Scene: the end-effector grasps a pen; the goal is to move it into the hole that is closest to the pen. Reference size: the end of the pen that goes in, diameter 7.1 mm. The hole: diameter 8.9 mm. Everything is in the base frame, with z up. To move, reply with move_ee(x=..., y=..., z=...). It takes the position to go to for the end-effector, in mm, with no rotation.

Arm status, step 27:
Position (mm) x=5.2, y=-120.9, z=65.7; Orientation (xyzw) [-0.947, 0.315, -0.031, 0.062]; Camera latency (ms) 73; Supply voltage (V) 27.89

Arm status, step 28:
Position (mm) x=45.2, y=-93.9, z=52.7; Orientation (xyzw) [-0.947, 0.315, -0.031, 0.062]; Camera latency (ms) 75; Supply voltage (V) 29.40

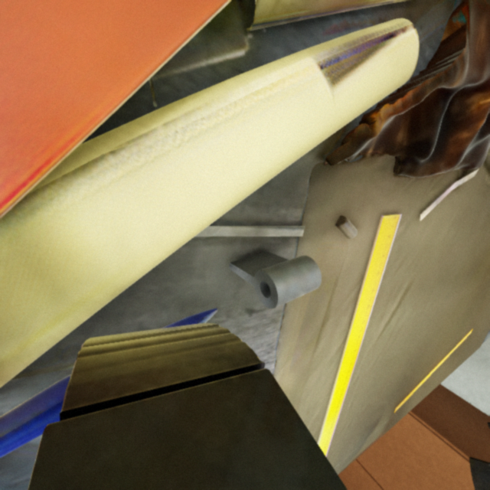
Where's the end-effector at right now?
x=45.2, y=-93.9, z=52.7
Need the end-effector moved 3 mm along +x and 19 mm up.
move_ee(x=48.2, y=-93.9, z=71.7)
